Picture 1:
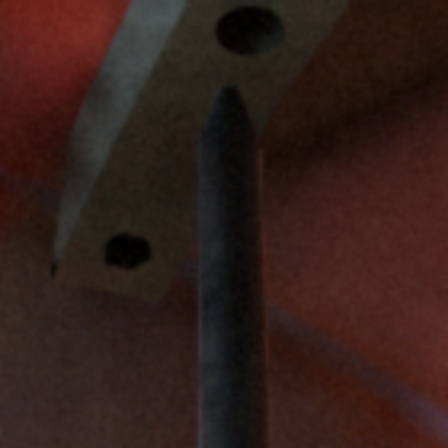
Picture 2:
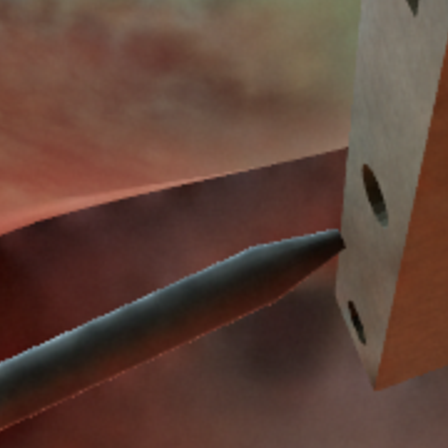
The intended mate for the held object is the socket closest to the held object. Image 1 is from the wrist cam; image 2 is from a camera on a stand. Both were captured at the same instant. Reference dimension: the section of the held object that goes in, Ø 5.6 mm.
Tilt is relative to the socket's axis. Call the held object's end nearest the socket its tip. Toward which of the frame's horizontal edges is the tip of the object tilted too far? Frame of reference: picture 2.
Toward the top edge
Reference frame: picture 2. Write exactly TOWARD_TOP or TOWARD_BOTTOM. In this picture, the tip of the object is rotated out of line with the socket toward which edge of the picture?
TOWARD_TOP
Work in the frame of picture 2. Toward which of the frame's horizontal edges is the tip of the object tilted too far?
Toward the top edge
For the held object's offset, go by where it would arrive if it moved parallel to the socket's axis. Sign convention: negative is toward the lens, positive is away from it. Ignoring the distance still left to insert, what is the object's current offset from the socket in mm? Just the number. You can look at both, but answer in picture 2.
5.4
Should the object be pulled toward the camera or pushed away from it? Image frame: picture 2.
pulled
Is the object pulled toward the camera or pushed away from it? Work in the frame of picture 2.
pushed
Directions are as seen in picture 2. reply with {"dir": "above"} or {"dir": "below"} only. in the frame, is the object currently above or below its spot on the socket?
{"dir": "below"}
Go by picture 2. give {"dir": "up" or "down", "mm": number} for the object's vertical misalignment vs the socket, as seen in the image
{"dir": "down", "mm": 2.8}
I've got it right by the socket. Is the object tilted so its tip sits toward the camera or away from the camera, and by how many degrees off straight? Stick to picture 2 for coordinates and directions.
Tip toward the camera, 5°
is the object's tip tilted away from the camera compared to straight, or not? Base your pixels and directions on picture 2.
no
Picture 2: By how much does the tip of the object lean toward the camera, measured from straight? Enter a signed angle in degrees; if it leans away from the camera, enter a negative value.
5°
